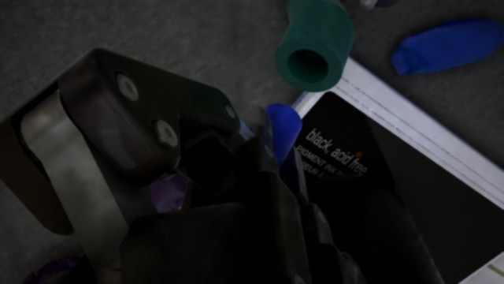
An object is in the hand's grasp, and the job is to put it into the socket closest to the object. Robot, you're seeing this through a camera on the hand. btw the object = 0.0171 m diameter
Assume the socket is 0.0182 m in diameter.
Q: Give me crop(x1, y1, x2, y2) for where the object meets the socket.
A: crop(240, 30, 370, 160)
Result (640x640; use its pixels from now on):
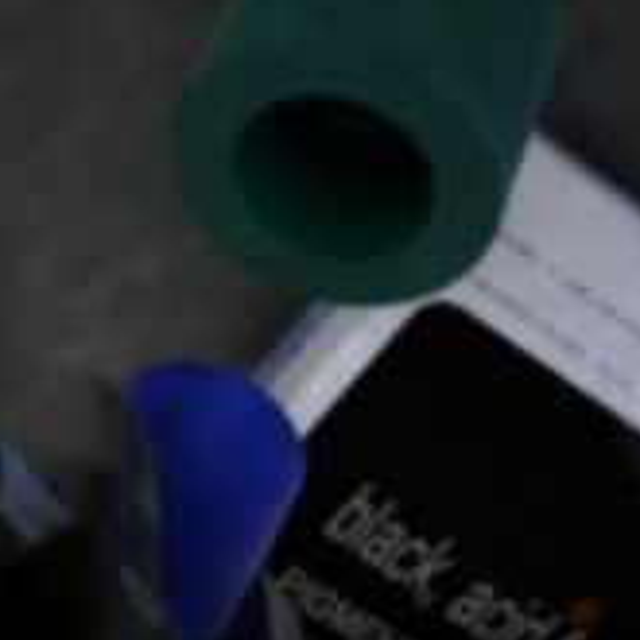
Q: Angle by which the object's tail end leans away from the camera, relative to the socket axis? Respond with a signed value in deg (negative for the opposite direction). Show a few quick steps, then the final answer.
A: Leading end at (208, 439)
10 mm back along its center line: (164, 517)
If it were straight, that would be at (171, 527)
The difference has a component of 5.8 px towards the camera
At about 7.64 px/mm, that's 5.8 / 7.64 = 0.8 mm
Its tail end leans asin(0.8 / 10) = 5° that way, so its leading end points away from the camera
Answer: -5
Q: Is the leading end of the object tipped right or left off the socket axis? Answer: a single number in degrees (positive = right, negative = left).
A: 5
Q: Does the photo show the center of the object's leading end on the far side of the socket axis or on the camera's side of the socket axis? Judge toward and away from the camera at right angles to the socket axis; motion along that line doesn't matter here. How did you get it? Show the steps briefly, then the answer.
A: Leading end at (208, 439), socket at (331, 180)
Gap along the axis ≈ 25.1 mm
Pushed straight in, it lands at (292, 242)
Its miss has a component of 72.8 px away from the camera
Scale that way ≈ 8.38 px/mm
Offset = 72.8 / 8.38 = 8.7 mm
Answer: far side
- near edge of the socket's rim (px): (364, 104)
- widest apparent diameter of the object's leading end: 205 px
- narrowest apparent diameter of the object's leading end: 143 px
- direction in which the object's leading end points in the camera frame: [0.40, -0.66, 0.64]
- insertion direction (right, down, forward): [0.34, -0.73, 0.59]
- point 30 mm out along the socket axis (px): (230, 423)
